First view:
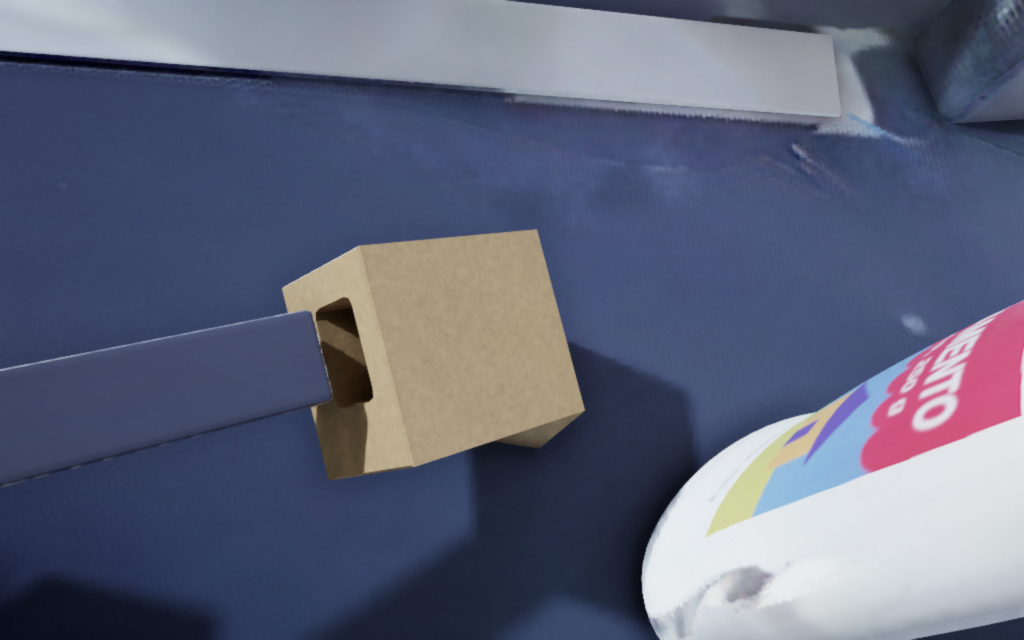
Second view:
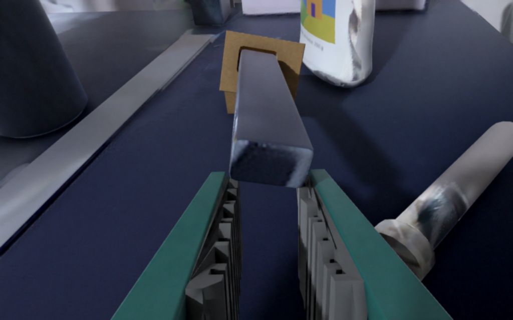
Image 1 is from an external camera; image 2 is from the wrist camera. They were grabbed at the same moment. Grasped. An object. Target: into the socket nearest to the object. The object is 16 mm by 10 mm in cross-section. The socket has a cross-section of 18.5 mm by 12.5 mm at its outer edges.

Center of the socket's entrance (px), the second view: [257, 62]
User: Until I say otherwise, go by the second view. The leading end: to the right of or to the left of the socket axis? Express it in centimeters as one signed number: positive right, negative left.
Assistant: -0.04
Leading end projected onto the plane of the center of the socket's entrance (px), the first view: [342, 352]
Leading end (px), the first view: [316, 357]
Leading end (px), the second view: [257, 62]
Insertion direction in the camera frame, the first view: [0.71, -0.14, 0.69]
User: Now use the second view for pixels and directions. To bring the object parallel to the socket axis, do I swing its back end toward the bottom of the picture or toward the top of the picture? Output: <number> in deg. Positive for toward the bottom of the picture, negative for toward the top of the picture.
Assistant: -13
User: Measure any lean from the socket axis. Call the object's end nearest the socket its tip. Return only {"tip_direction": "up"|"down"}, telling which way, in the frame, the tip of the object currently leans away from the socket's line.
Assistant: {"tip_direction": "up"}
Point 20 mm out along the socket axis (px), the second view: [259, 61]
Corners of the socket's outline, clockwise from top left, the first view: [313, 311], [349, 294], [375, 399], [338, 410]
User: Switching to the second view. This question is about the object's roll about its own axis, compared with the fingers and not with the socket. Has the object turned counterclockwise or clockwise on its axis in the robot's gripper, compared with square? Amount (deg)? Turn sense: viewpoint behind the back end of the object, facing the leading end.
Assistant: 12° clockwise
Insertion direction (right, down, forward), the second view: [-0.06, -0.29, 0.96]
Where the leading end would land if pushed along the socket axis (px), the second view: [256, 62]
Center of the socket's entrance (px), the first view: [343, 354]
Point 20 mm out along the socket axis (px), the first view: [235, 375]
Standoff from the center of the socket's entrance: 0.52 cm
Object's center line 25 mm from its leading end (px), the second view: [258, 77]
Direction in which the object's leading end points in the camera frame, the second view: [-0.03, -0.51, 0.86]
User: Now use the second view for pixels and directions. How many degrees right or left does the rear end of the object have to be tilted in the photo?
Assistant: 2° right.
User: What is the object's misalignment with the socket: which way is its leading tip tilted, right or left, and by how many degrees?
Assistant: Right, 2 degrees
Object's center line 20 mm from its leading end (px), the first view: [195, 385]
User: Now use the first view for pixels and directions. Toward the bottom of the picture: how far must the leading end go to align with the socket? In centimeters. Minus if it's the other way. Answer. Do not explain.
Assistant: 0.03
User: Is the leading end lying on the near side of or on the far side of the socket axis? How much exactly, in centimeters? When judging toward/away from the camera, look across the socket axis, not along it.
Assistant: 0.03 cm to the far side
